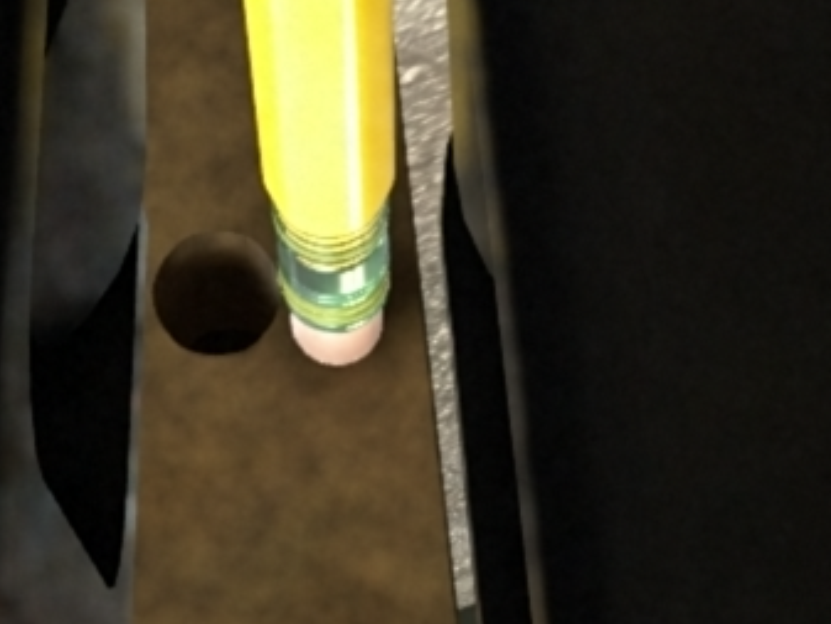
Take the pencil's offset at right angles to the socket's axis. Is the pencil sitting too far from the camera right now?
No

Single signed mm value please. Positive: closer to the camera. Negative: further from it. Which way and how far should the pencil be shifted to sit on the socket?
-4

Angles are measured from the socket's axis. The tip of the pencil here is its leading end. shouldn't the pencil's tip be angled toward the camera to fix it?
no

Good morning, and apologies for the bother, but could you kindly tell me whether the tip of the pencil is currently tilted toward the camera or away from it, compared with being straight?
Toward

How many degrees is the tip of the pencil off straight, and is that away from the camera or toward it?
5°, toward the camera

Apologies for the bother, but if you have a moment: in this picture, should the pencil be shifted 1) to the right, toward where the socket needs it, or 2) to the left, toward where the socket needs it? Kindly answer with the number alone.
2
